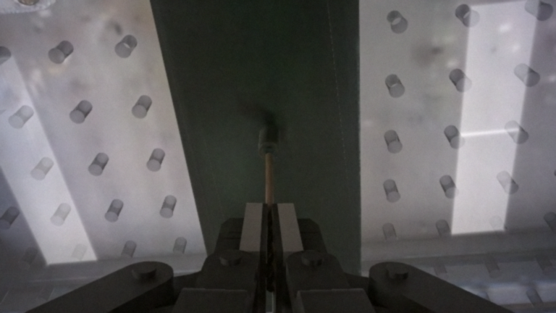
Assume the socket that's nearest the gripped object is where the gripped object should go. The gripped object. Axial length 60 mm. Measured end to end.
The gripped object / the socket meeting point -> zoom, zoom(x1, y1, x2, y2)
zoom(220, 120, 320, 220)
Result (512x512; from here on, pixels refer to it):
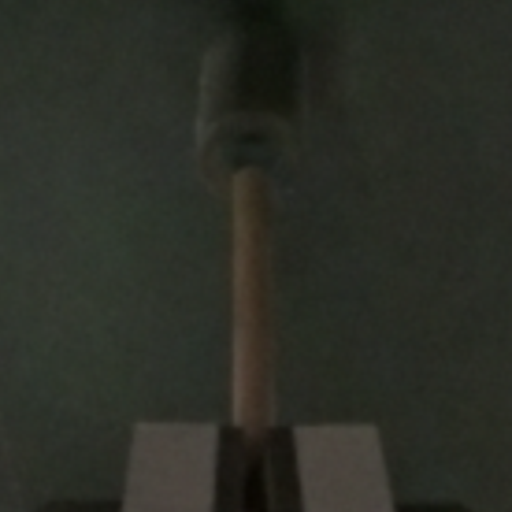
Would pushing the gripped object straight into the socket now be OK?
No. Swing the gripped object's rear end 6° toward the viewer, pivoting on its leading end. Then push it straight in.
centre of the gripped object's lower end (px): (252, 178)
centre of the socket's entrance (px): (251, 161)
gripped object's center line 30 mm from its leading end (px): (254, 474)
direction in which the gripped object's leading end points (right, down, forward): [-0.02, -0.60, 0.80]
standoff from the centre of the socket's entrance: 2.6 mm
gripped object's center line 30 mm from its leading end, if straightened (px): (240, 435)
